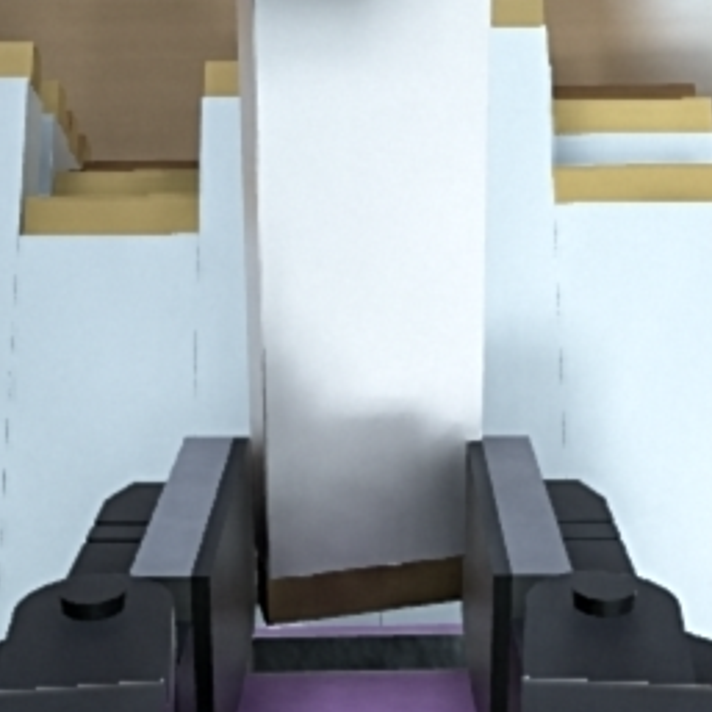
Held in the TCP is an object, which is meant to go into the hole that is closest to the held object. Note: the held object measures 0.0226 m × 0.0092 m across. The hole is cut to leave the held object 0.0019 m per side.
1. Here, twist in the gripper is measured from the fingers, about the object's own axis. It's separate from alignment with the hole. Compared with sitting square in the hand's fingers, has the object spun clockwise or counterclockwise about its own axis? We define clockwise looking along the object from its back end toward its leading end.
counterclockwise
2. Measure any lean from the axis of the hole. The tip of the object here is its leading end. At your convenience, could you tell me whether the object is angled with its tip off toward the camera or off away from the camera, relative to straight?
Away
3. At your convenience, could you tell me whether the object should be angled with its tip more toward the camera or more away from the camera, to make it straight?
Toward
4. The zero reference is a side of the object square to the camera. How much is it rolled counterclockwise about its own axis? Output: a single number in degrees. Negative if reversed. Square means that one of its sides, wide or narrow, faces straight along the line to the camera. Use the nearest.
14
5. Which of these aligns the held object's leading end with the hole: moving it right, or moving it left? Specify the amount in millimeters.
right, 0.2 mm
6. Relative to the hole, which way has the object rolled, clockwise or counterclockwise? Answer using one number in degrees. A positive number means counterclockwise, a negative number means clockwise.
15
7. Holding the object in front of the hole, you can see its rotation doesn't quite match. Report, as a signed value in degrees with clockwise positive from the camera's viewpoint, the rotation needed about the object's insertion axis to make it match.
+15 degrees
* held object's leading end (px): [366, 603]
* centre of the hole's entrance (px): [368, 652]
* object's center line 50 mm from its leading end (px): [363, 142]
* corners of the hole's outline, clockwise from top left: [252, 637], [487, 633], [493, 668], [239, 673]
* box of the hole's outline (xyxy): [239, 633, 493, 673]
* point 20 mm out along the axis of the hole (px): [365, 469]
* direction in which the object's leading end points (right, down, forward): [-0.01, 0.95, 0.31]
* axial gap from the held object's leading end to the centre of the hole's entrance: 5.4 mm
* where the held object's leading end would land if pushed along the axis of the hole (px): [367, 652]
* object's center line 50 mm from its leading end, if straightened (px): [358, 135]
